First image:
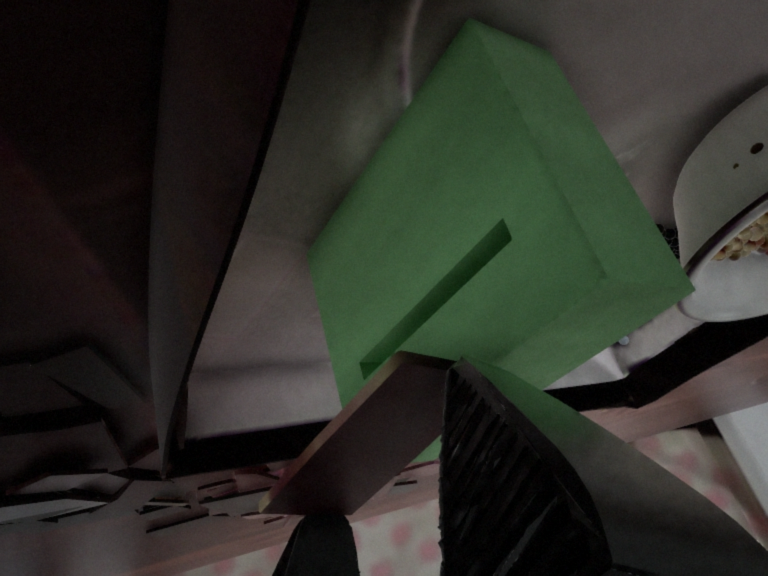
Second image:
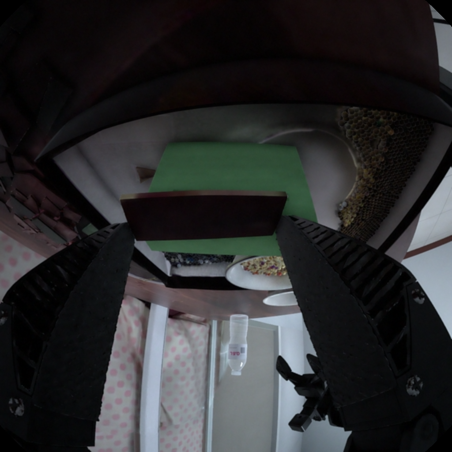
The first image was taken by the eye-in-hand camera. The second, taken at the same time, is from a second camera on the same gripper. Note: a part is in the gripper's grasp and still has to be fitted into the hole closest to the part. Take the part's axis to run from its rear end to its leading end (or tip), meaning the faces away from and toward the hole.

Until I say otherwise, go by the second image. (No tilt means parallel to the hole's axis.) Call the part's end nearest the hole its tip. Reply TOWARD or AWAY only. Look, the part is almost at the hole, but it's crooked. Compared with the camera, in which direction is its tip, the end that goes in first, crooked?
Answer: TOWARD
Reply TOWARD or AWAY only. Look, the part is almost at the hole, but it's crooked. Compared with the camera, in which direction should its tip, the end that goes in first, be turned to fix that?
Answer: AWAY
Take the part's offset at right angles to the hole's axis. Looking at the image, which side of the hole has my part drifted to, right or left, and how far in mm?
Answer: Left, 13.2 mm
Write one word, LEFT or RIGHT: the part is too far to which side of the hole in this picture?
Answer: LEFT
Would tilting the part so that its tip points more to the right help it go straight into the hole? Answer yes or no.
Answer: yes
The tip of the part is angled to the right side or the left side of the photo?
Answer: It is angled to the left side.
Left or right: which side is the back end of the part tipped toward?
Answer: Right
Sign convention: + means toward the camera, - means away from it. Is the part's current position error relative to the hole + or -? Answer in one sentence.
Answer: The error is +.
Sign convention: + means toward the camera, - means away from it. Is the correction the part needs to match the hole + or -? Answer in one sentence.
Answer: The correction is -.
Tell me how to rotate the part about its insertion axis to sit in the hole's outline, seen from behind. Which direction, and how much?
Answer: Clockwise, 7 degrees
